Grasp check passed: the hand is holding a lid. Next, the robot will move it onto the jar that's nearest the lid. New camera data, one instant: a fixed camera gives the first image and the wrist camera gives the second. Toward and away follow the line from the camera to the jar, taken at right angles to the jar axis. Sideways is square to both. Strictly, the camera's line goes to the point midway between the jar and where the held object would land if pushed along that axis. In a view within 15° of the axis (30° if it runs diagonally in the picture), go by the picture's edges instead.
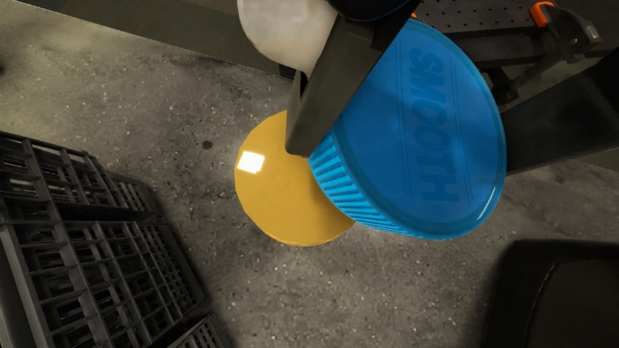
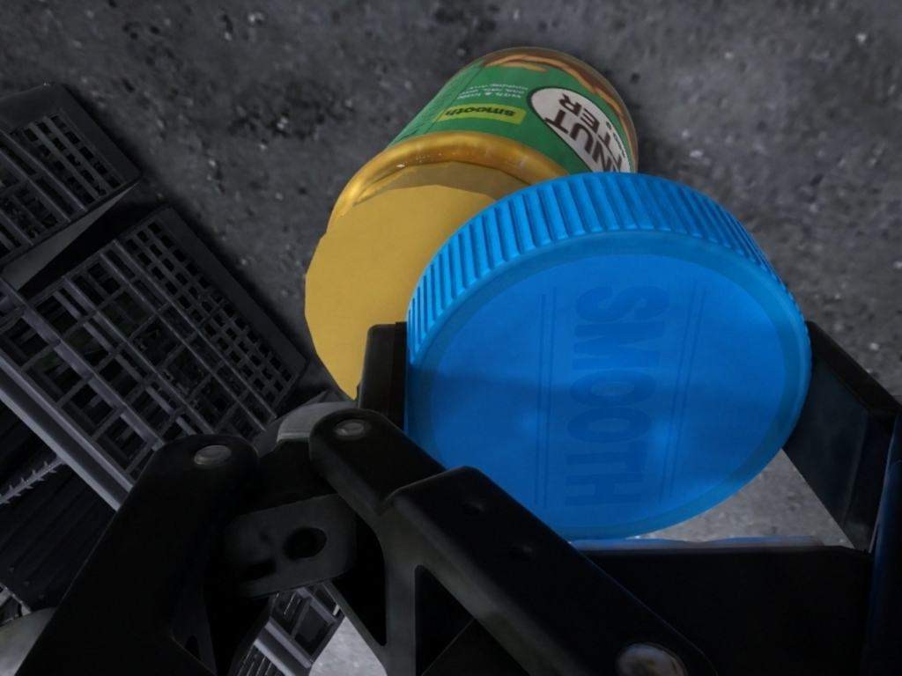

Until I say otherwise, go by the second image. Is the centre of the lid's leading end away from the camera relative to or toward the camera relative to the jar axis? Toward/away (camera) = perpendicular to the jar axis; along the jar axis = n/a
toward
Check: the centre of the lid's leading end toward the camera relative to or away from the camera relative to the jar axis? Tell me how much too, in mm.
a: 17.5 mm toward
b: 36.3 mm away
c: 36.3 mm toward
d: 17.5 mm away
a
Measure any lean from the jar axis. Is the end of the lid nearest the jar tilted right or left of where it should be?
left
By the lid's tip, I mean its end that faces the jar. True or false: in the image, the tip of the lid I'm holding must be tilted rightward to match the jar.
True
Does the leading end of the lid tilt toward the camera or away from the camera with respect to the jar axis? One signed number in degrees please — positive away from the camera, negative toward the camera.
-1
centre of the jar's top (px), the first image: x=305, y=168
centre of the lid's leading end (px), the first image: x=385, y=140
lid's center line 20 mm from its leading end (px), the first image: x=430, y=119
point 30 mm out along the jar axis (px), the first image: x=307, y=141
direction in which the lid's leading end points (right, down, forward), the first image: [-0.30, 0.16, 0.94]
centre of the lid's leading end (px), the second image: x=587, y=339
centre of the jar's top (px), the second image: x=443, y=326
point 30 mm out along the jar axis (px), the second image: x=405, y=402
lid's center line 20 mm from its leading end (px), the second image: x=605, y=406
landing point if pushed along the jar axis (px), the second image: x=594, y=306
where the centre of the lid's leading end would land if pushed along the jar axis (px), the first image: x=372, y=153
